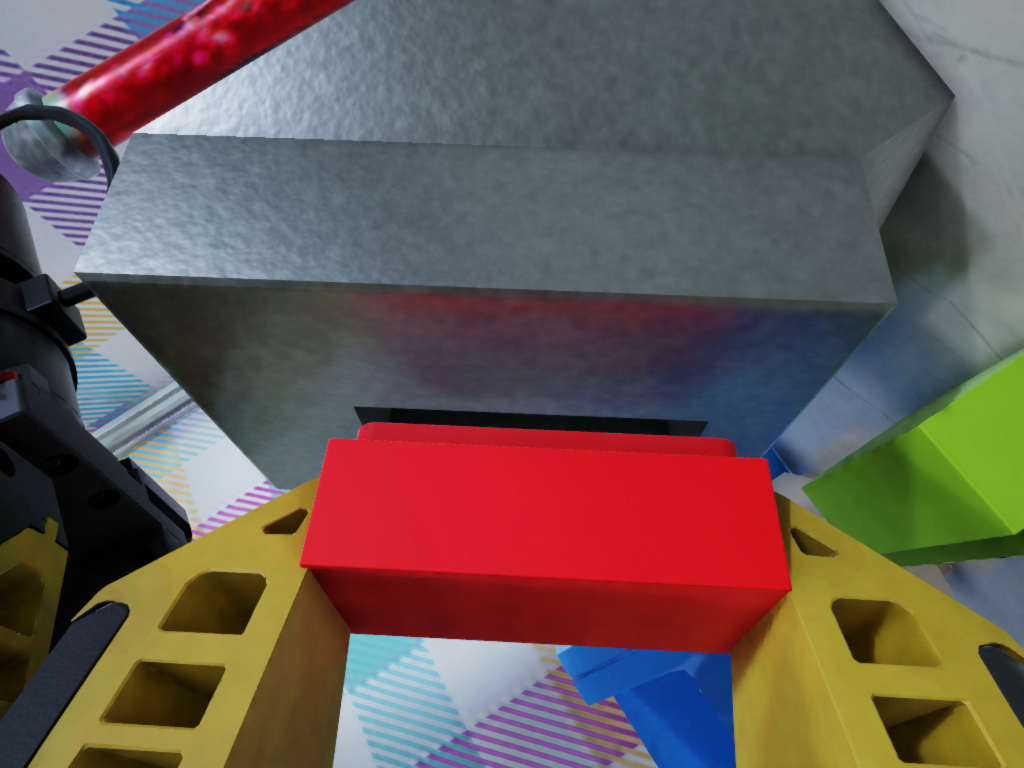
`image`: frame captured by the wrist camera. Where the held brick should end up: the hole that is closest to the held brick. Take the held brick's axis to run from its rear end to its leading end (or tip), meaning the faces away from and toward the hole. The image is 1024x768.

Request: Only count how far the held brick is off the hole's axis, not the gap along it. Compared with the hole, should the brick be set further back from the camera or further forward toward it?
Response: Further back
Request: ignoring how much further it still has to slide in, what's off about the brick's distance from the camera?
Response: it's too close
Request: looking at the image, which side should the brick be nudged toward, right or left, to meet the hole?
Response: left
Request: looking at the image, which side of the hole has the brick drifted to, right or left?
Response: right
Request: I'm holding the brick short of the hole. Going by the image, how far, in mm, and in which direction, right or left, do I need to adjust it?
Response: 2.8 mm, left
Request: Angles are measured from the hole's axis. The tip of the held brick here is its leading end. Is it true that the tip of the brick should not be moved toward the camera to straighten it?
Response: No
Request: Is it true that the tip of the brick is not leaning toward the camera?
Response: Yes
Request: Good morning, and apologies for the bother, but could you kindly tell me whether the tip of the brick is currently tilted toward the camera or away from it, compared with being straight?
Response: Away
